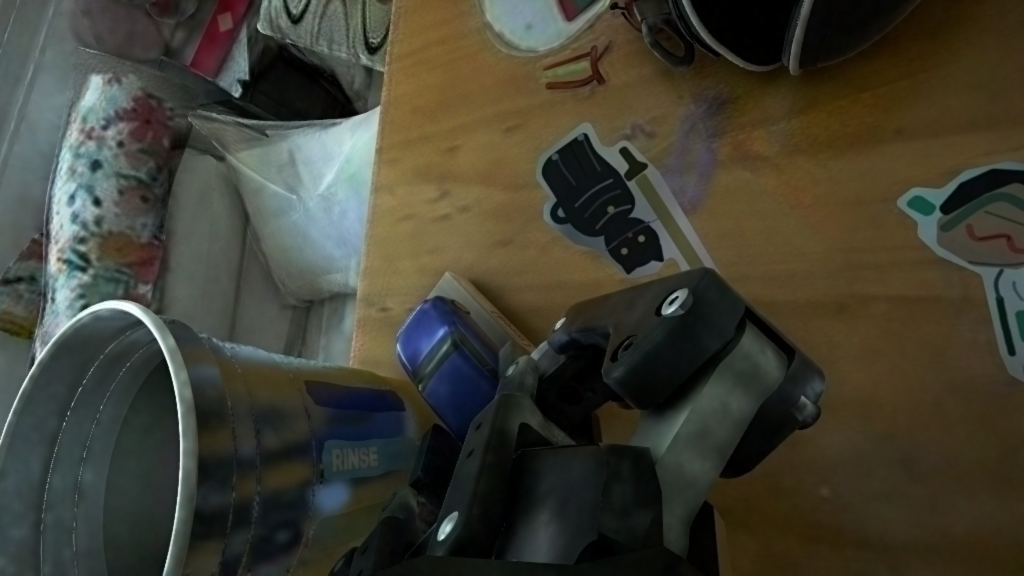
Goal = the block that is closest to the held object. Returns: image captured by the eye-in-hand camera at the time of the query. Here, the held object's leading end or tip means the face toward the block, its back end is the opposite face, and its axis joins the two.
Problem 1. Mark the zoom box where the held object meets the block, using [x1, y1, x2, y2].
[300, 186, 690, 576]
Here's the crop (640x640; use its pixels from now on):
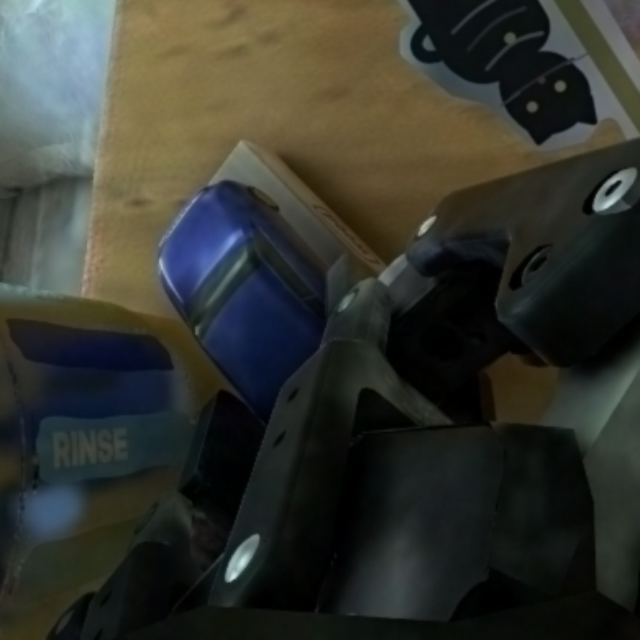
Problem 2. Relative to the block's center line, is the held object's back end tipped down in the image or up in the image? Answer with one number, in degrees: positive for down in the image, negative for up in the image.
1
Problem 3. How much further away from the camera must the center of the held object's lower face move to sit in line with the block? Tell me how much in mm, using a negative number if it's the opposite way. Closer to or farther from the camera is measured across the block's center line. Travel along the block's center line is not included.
2.8
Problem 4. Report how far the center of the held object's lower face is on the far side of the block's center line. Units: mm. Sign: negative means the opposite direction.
-2.8
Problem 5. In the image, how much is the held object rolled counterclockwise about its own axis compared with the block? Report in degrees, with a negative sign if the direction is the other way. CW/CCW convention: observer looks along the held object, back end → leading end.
0
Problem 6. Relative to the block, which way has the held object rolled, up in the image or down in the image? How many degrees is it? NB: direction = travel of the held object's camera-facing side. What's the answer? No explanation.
0°
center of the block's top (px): (300, 268)
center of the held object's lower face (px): (286, 309)
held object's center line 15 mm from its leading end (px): (248, 306)
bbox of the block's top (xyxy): [186, 137, 441, 425]
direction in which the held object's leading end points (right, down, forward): [0.48, 0.19, 0.86]
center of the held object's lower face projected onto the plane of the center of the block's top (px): (303, 311)
